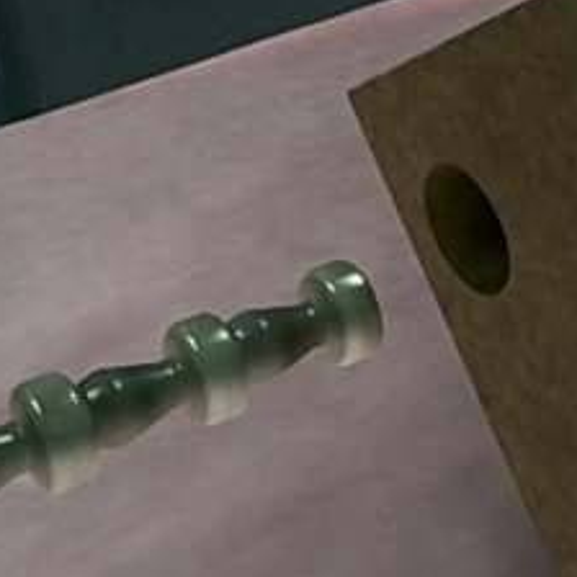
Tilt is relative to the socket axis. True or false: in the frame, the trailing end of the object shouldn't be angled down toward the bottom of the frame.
False
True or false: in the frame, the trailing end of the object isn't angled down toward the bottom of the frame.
True
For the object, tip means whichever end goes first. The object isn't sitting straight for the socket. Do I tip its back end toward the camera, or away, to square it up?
Away
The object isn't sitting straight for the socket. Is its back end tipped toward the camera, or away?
Toward
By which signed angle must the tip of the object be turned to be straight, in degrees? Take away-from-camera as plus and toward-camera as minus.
-3°
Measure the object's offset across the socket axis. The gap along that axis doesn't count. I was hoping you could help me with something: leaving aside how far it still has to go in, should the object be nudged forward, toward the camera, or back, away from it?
forward
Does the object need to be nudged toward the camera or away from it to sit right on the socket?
Toward it
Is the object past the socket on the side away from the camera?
Yes
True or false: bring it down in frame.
False
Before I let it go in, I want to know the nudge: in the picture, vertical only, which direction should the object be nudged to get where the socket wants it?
Up
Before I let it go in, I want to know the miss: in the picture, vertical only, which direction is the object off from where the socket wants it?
Down
